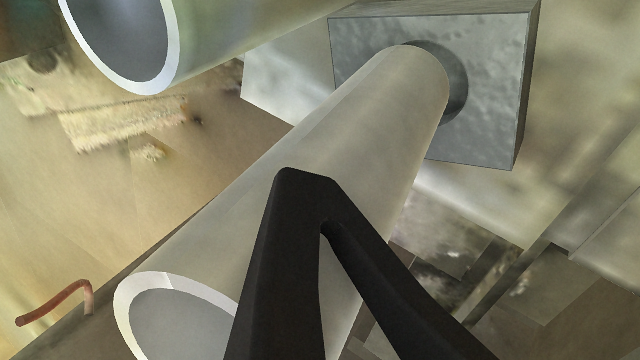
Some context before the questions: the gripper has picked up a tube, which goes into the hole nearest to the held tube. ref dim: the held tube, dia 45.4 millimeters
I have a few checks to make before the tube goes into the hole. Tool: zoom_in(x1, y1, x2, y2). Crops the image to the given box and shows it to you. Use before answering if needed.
zoom_in(230, 0, 570, 340)
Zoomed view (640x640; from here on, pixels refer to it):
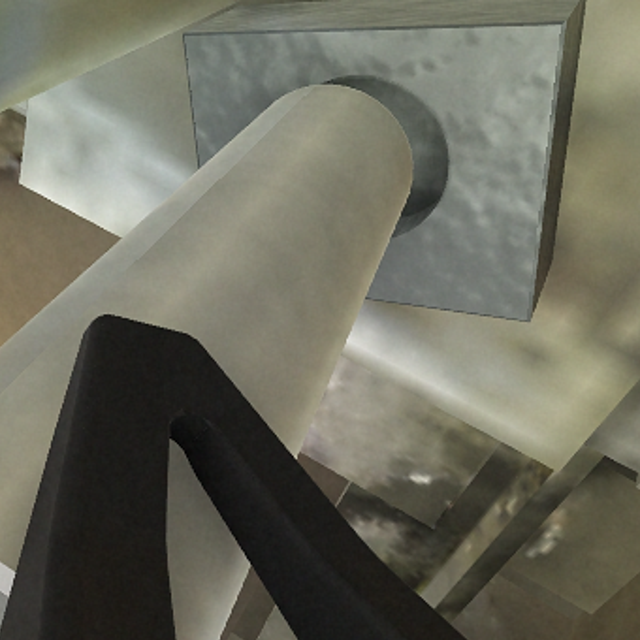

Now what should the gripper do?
Swing the tube's rear end 7.3° left and 3.5° down in the image, pivoting on its leading end. Shift the tube 7.3 mm right and 1.6 mm up in the image. Then guide it straight in.
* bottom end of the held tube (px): [325, 170]
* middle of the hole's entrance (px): [360, 162]
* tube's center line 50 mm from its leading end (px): [273, 243]
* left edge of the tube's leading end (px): [244, 157]
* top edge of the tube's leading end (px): [337, 84]
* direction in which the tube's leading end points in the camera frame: [0.39, -0.49, 0.78]
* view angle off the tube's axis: 22.2°
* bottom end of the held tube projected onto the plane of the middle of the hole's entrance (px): [334, 162]
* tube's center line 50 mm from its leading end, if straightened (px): [245, 249]
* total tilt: 8.1°
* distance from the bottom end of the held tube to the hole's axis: 7.4 mm
